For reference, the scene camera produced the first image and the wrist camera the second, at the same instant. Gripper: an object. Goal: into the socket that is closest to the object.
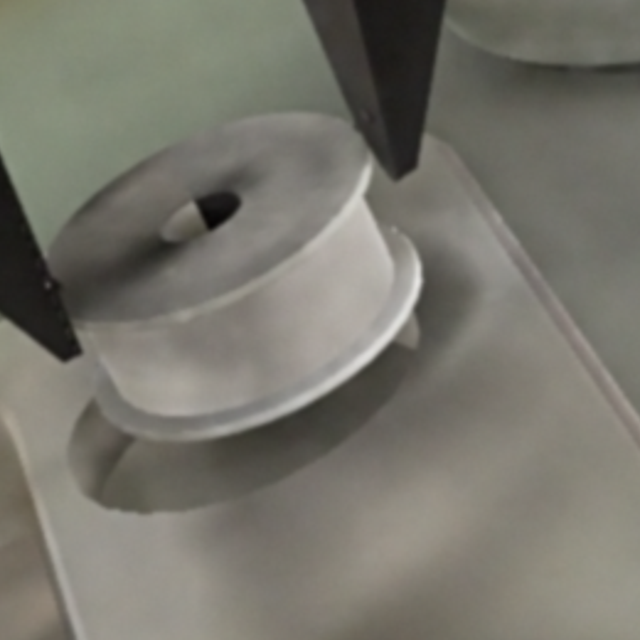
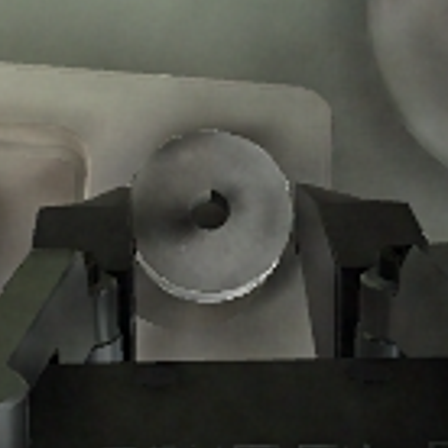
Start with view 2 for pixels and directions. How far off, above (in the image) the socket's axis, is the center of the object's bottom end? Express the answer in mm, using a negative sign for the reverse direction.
+3.4

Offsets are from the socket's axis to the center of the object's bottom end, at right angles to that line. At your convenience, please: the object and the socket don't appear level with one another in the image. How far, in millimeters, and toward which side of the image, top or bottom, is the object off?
Toward the top, 3.4 mm
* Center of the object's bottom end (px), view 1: [258, 333]
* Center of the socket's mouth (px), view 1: [239, 392]
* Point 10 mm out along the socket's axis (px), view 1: [185, 280]
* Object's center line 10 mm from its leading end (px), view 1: [204, 222]
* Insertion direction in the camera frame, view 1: [0.39, 0.78, 0.48]
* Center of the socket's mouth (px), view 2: [185, 245]
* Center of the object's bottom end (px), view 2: [206, 222]
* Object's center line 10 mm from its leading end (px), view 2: [209, 211]
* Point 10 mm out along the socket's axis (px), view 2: [188, 234]
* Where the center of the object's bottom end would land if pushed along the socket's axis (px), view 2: [206, 224]
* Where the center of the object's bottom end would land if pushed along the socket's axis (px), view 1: [267, 352]

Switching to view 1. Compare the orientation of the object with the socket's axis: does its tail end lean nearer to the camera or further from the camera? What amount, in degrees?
0 degrees

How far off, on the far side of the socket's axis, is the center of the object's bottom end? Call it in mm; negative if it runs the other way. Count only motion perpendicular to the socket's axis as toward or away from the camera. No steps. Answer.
+3.6

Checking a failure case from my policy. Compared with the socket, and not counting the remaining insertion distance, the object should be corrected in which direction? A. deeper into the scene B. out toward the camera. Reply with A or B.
B
